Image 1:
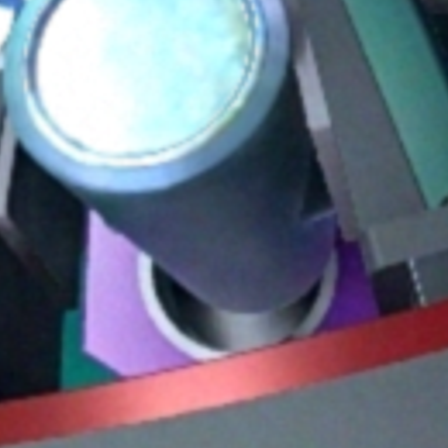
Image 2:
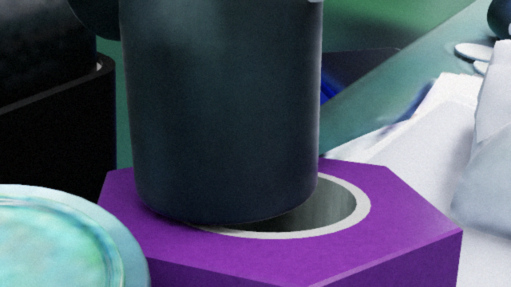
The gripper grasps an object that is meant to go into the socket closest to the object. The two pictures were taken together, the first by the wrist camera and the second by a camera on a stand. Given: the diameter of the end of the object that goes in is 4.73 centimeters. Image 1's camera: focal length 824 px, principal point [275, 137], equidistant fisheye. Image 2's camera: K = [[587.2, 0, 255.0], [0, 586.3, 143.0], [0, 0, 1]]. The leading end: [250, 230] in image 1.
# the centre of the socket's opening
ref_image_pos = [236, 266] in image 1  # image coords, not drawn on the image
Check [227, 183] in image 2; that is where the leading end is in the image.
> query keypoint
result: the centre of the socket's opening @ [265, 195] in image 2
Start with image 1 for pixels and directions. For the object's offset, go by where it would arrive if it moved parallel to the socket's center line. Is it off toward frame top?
Yes
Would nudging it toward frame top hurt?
Yes
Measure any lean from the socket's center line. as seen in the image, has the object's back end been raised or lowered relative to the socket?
it's been raised.
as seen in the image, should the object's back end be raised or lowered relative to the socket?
it should be lowered.
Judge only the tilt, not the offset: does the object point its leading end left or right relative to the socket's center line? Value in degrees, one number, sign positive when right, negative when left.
4
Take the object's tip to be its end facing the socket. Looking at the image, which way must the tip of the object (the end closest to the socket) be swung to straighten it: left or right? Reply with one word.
left
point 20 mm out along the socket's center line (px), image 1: [228, 258]
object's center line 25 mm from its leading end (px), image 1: [235, 205]
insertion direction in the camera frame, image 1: [0.06, 0.26, 0.96]
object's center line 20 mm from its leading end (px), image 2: [224, 112]
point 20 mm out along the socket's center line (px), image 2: [267, 123]
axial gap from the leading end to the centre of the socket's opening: 4 mm
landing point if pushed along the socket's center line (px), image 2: [226, 198]
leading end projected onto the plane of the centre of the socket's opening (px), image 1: [252, 233]
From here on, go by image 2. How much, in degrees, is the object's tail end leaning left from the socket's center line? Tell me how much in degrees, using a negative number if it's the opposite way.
2
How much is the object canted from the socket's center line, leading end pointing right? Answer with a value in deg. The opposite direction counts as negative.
2
